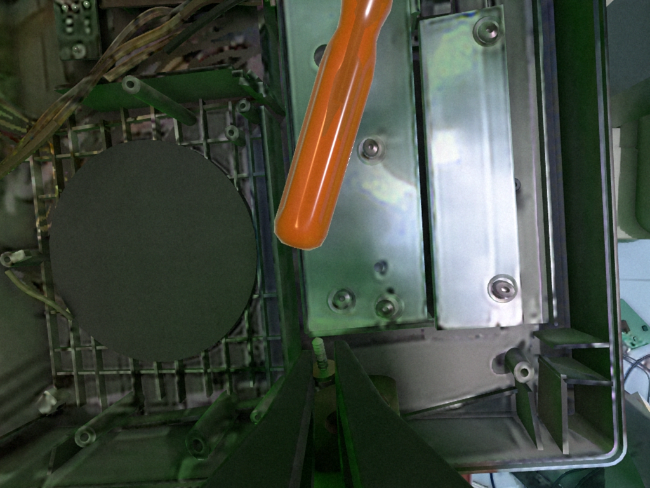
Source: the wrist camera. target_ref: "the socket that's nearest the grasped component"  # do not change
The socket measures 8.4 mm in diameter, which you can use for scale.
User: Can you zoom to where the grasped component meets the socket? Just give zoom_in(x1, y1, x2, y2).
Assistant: zoom_in(270, 330, 420, 480)
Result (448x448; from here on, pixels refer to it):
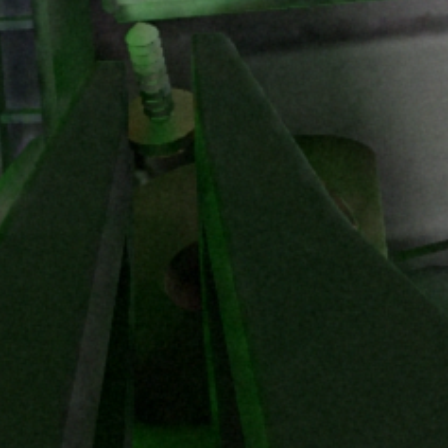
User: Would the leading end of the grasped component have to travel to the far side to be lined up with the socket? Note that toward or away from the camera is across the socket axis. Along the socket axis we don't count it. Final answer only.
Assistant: no
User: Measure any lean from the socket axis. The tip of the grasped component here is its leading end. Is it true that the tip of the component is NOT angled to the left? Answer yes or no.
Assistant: no
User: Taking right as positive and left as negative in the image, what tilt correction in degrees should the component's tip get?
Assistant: 5°
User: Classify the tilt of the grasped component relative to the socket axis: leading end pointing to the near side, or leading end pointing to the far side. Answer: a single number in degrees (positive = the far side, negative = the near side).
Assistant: -1
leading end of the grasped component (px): (166, 138)
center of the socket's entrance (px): (206, 272)
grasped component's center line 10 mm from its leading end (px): (145, 49)
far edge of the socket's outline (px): (195, 241)
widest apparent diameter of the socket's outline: 90 px
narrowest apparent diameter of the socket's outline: 68 px
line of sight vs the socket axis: 45°
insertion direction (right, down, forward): [0.27, 0.88, 0.38]
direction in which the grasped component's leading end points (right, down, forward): [0.19, 0.91, 0.36]
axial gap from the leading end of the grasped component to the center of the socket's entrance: 13.1 mm
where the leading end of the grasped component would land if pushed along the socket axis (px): (202, 240)
